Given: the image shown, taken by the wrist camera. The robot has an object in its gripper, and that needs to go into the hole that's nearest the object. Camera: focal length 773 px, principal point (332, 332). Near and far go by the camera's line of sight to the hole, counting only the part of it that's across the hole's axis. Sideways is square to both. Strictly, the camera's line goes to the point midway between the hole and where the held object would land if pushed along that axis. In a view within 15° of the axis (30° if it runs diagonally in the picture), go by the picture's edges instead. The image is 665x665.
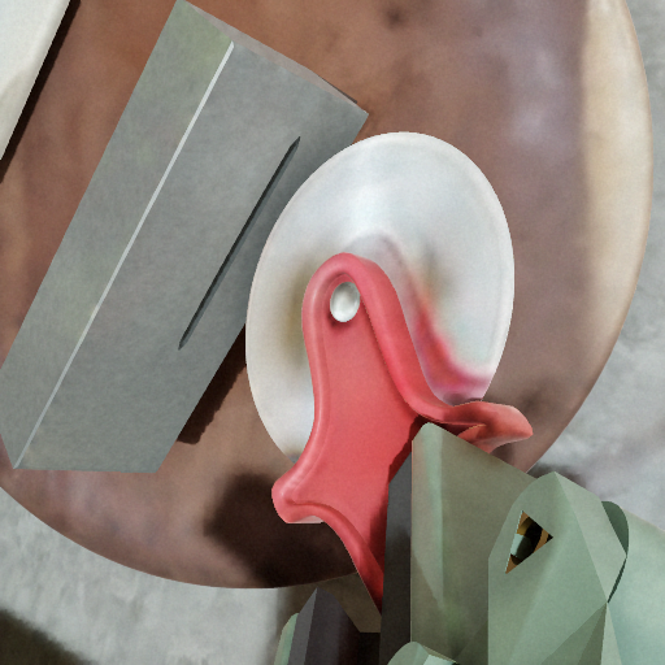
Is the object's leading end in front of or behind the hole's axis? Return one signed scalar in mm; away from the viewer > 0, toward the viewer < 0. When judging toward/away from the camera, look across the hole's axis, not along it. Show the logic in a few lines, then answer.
Leading end at (281, 213), hole at (235, 249)
Gap along the axis ≈ 4.0 mm
Pushed straight in, it lands at (273, 204)
Its miss has a component of 7.3 px toward the viewer
Scale that way ≈ 3.27 px/mm
Offset = 7.3 / 3.27 = 2.2 mm
Final answer: -2.2
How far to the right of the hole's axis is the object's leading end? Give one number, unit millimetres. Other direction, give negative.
13.4
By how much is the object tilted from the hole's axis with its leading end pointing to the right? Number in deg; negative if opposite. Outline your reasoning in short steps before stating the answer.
Leading end at (281, 213)
50 mm back along its center line: (395, 351)
If it were straight, that would be at (407, 344)
The difference has a component of 13.6 px to the left
At about 5.37 px/mm, that's 13.6 / 5.37 = 2.5 mm
Its tail end leans asin(2.5 / 50) = 3° that way, so its leading end points to the right
Final answer: 3
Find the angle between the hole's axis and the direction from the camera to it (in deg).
42°
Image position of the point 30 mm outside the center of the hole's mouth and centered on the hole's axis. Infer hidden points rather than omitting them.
(297, 323)
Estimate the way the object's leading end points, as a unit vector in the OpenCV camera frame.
[-0.47, -0.61, 0.64]
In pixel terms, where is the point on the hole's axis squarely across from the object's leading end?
(242, 258)
